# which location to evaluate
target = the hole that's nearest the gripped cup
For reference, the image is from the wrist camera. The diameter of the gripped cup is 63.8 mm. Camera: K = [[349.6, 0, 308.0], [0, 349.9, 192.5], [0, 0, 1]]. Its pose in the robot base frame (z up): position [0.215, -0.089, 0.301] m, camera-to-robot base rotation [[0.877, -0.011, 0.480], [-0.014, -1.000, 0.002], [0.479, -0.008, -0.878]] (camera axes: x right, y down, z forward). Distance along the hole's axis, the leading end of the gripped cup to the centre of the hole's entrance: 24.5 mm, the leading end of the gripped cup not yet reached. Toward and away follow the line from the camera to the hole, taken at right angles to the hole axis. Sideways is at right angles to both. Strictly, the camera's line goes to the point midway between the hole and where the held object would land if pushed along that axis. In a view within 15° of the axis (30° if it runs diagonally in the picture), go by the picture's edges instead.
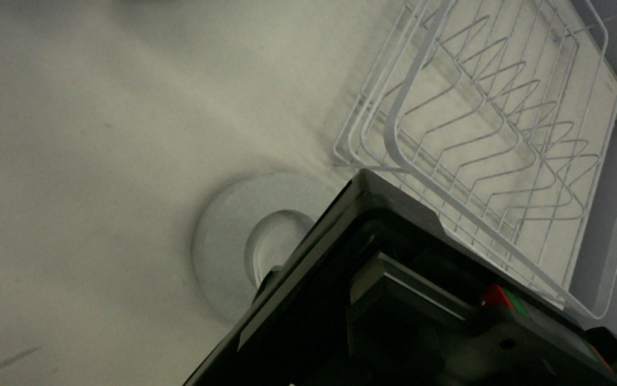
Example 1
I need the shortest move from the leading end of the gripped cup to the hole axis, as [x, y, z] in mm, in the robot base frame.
[0.4, 0.0, 0.0]
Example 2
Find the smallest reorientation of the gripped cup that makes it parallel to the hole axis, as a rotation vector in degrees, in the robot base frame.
[-15, 22, 0]
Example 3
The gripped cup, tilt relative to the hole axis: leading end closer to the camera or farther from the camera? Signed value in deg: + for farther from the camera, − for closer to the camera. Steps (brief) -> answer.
Leading end at [301, 259]
10 mm back along its center line: [303, 266]
If it were straight, that would be at [308, 261]
The difference has a component of 3.3 px closer to the camera
At about 1.35 px/mm, that's 3.3 / 1.35 = 2.4 mm
Its rear end leans asin(2.4 / 10) = 14° that way, so its leading end points farther from the camera
Answer: 14
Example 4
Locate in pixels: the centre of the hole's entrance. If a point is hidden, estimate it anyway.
[286, 254]
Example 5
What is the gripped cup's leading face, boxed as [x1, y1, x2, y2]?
[253, 214, 348, 301]
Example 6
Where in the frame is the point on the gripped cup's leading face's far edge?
[342, 277]
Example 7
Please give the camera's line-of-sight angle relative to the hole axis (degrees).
27°
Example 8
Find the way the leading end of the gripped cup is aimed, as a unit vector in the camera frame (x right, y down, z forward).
[-0.12, -0.25, 0.96]
